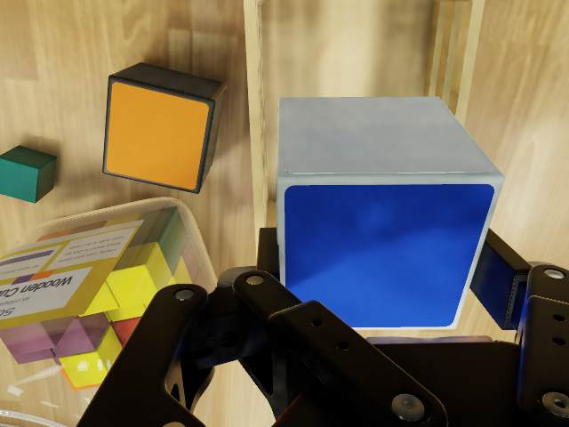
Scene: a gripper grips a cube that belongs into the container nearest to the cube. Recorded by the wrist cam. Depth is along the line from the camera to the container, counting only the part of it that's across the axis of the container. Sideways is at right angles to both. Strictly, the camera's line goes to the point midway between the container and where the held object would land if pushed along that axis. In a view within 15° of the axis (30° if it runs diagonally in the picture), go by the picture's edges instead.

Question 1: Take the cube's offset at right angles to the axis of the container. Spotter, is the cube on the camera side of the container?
No
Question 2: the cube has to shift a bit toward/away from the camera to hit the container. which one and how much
toward, 8.2 mm
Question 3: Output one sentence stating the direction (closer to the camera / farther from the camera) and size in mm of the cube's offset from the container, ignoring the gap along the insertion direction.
The cube is 8.2 mm farther from the camera.
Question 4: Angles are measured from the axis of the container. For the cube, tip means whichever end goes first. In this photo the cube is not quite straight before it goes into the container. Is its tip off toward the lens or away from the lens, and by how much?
Toward the lens, 8°
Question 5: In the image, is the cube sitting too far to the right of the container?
No
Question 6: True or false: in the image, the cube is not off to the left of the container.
False
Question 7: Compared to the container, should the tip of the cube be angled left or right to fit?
Left.
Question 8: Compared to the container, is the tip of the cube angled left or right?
Right.
